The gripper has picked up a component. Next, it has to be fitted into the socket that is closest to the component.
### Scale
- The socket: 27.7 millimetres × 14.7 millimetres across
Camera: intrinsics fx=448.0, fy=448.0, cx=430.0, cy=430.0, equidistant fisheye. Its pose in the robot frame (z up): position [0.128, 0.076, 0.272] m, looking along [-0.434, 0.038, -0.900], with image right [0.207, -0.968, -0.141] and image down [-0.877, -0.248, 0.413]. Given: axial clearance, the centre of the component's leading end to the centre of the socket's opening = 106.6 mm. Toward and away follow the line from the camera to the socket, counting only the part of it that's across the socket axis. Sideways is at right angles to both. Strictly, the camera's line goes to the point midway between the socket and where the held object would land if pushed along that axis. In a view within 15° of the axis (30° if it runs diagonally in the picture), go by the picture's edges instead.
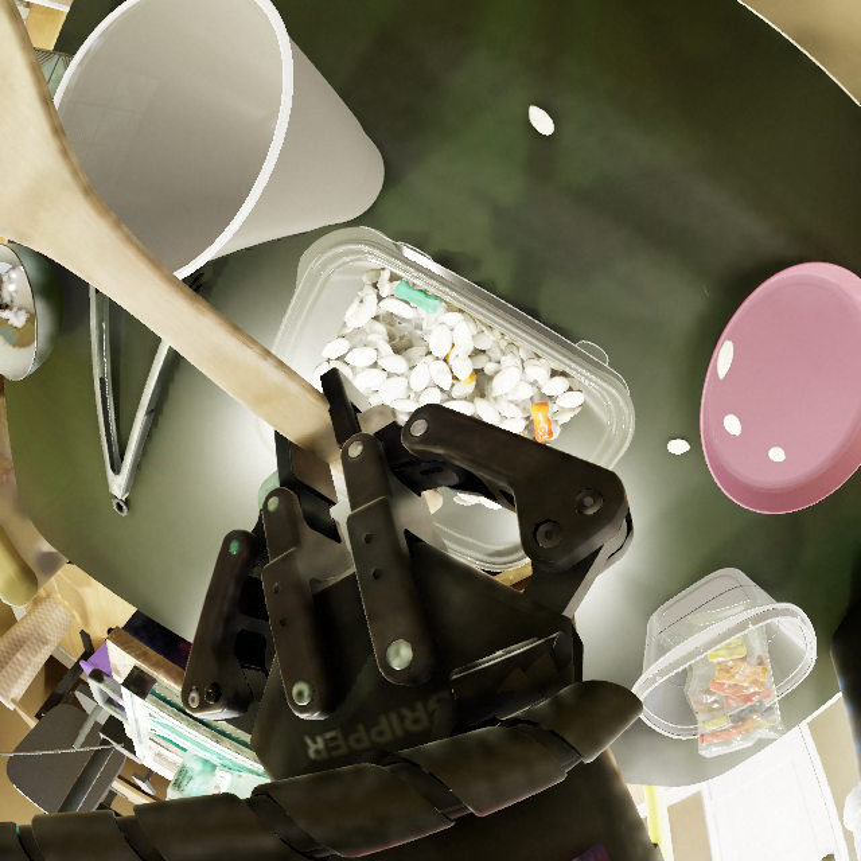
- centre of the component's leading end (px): (428, 507)
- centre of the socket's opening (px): (516, 582)
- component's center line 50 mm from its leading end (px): (389, 481)
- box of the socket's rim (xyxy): [496, 565, 536, 599]
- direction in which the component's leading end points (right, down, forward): [0.34, 0.38, 0.86]
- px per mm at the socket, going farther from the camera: 1.2
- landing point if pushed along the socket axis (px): (511, 579)
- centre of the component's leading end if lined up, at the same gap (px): (432, 511)
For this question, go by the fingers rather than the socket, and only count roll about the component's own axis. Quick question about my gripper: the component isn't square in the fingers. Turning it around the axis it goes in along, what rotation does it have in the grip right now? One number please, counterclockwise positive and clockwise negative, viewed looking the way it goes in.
6.6°
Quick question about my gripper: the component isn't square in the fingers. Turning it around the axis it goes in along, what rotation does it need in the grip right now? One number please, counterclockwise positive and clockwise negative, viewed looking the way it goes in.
-6.6°
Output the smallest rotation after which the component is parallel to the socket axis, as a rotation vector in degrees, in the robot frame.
[-17, 12, 10]
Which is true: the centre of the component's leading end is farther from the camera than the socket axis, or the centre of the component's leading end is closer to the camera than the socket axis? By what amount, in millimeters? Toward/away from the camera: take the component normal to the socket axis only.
farther, 4.7 mm
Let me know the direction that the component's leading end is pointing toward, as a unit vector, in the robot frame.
[-0.64, -0.39, -0.66]
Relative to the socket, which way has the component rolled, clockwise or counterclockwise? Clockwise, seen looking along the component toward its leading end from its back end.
counterclockwise
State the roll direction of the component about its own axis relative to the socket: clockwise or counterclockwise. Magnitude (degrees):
counterclockwise, 12.0°
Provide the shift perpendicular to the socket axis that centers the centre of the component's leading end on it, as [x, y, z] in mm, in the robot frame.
[0.9, -2.9, 3.6]
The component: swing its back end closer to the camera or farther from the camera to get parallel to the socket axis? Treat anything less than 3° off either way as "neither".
farther
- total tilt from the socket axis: 23.4°
